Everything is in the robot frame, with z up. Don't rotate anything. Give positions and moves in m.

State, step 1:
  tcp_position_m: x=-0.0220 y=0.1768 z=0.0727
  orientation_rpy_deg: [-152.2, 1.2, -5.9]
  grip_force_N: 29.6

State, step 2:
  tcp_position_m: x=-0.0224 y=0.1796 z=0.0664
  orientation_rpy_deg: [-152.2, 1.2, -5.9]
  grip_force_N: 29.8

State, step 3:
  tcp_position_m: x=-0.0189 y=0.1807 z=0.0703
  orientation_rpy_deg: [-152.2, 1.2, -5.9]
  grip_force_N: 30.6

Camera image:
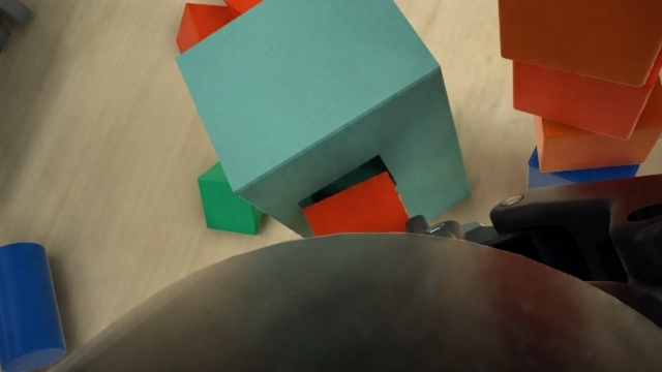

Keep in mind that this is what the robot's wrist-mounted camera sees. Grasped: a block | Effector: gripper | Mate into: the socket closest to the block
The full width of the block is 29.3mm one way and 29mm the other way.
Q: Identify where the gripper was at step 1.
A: x=-0.0220 y=0.1768 z=0.0727
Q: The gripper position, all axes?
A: x=-0.0189 y=0.1807 z=0.0703
